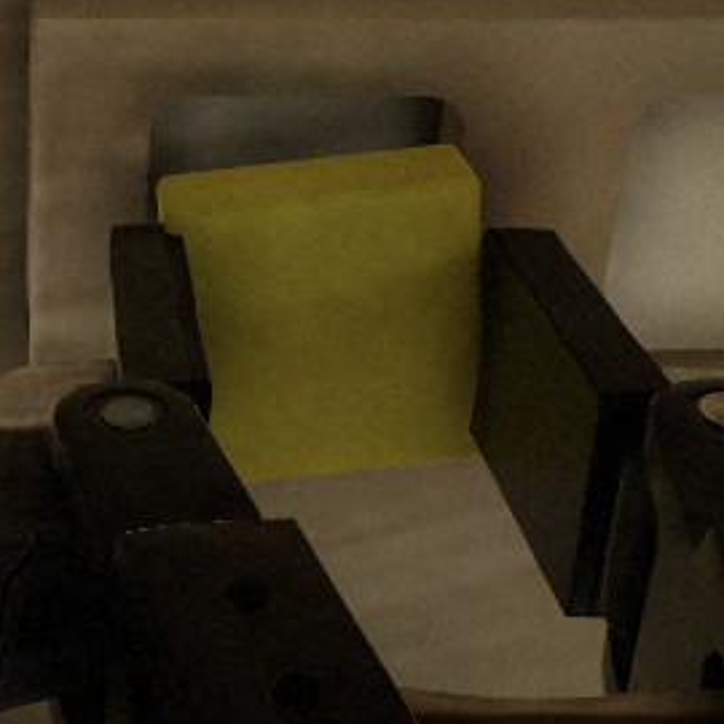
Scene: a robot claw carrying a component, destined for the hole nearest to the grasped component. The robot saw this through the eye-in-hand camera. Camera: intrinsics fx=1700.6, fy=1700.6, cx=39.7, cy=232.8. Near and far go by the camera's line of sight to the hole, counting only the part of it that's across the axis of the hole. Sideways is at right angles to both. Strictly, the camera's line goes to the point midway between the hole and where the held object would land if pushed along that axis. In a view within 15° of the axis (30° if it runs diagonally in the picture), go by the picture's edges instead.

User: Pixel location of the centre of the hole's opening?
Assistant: (296, 250)
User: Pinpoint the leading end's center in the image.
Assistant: (312, 295)
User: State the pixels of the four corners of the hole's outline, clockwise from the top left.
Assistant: (151, 96), (470, 96), (429, 391), (136, 392)
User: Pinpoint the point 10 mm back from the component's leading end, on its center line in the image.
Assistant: (329, 337)
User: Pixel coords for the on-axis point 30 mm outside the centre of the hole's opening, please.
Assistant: (351, 398)
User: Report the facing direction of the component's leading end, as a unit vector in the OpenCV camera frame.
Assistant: [-0.02, -0.39, 0.92]
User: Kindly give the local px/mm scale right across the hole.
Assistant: 9.2
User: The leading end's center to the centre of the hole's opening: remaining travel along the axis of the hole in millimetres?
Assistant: 9.4 mm
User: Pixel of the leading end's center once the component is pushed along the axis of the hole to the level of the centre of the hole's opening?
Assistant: (297, 253)
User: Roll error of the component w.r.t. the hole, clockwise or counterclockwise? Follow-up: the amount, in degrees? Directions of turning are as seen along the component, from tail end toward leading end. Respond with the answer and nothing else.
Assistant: Counterclockwise, 7°
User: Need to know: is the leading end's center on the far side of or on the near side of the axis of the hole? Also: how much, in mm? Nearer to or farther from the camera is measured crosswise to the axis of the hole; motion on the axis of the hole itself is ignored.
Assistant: Far side, 0.3 mm
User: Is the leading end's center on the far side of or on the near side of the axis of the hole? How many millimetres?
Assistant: Far side, 0.3 mm
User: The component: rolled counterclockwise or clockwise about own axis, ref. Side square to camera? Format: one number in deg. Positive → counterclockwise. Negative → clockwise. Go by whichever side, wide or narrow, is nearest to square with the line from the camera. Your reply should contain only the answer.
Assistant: -16
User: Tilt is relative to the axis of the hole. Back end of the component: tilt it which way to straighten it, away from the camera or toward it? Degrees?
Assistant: Away from the camera, 4°
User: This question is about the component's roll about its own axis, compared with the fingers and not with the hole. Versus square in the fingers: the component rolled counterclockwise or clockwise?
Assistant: Counterclockwise
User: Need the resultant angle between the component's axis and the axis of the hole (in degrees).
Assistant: 4°
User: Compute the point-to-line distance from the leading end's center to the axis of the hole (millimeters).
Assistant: 0.3 mm
